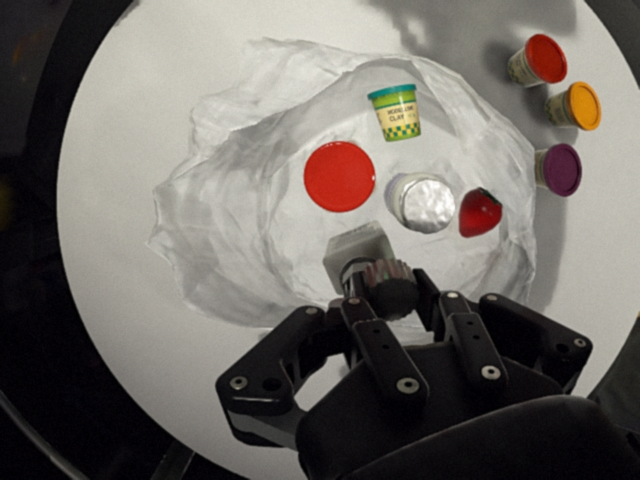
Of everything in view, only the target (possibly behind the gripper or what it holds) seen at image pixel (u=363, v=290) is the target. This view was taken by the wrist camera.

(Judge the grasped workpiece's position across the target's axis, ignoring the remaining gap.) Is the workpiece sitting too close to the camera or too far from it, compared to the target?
Too close
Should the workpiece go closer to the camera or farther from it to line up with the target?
Farther
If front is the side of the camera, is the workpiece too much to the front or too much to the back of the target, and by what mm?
Too much to the front, 6.4 mm.
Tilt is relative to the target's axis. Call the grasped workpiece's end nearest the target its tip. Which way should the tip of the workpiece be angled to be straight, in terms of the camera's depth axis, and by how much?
Away from the camera, 14°
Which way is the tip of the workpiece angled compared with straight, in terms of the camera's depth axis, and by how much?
Toward the camera, 14°
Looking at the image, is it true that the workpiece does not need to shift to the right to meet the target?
Yes
